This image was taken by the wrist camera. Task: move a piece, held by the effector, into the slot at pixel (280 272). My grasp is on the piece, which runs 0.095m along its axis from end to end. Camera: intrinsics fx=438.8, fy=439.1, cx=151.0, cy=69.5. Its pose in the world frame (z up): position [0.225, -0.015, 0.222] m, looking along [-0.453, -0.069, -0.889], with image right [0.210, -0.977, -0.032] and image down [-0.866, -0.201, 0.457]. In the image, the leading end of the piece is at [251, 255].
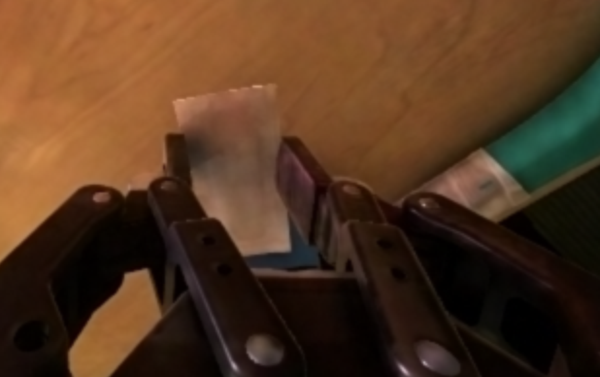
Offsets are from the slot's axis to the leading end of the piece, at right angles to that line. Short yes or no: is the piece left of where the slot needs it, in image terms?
Yes

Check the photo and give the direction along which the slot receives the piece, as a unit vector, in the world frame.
[-0.88, -0.47, 0.00]

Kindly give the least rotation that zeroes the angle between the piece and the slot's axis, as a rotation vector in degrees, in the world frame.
[-3, 6, 3]

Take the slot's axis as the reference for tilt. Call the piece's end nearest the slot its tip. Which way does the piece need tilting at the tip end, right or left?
Right

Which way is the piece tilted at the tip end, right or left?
Left

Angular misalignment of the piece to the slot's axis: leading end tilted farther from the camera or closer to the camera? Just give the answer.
Farther

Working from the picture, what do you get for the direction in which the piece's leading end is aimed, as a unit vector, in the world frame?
[-0.90, -0.42, -0.11]

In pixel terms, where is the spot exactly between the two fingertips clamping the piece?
[228, 155]

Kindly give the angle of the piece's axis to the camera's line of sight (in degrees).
33

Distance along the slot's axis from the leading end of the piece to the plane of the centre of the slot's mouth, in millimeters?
14 mm

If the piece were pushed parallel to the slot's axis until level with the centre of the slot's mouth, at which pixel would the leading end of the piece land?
[256, 275]

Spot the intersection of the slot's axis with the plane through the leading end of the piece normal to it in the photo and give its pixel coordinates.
[276, 251]
